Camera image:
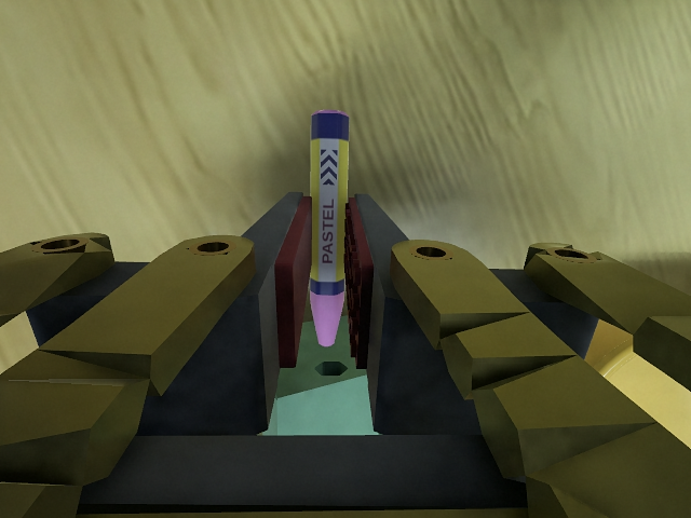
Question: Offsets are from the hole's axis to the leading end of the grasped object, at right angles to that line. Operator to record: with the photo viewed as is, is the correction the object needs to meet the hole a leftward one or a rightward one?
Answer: Rightward
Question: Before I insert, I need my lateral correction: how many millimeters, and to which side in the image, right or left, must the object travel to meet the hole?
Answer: 1.7 mm, right
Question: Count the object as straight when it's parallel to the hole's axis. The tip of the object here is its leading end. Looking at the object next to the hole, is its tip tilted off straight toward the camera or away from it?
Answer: Its tip is tilted off away from the camera.
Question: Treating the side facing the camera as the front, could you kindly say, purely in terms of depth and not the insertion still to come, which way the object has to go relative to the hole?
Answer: Toward the back
